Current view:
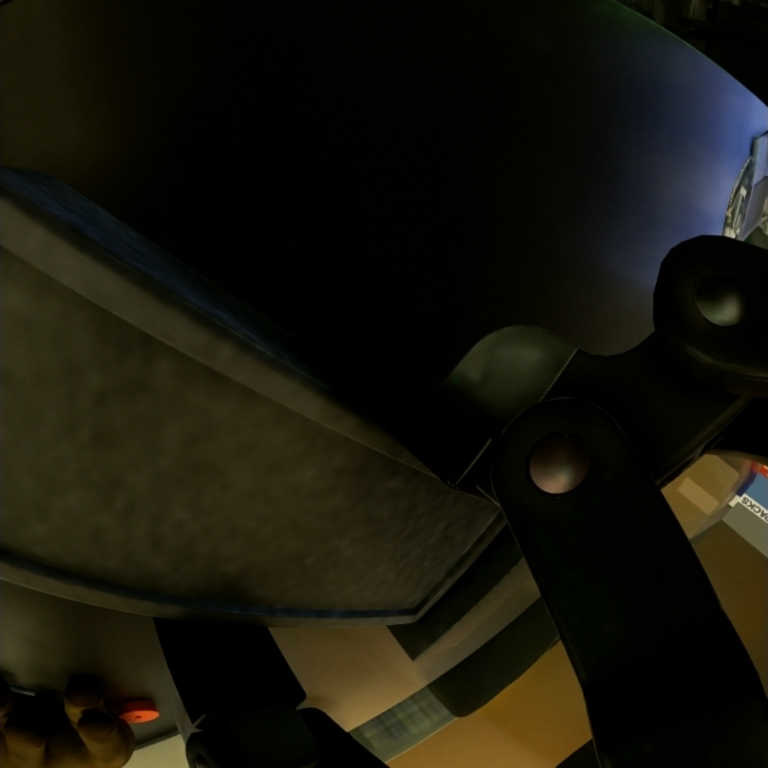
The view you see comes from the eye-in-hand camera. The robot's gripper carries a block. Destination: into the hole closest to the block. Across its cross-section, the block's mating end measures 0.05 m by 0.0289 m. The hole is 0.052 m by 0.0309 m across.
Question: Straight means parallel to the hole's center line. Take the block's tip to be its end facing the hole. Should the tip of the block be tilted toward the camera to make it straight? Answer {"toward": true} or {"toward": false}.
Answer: {"toward": false}

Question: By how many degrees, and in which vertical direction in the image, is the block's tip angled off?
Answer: 2° down

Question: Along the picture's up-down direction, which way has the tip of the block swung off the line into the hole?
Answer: Downward

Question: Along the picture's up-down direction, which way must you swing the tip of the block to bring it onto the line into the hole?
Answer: Upward
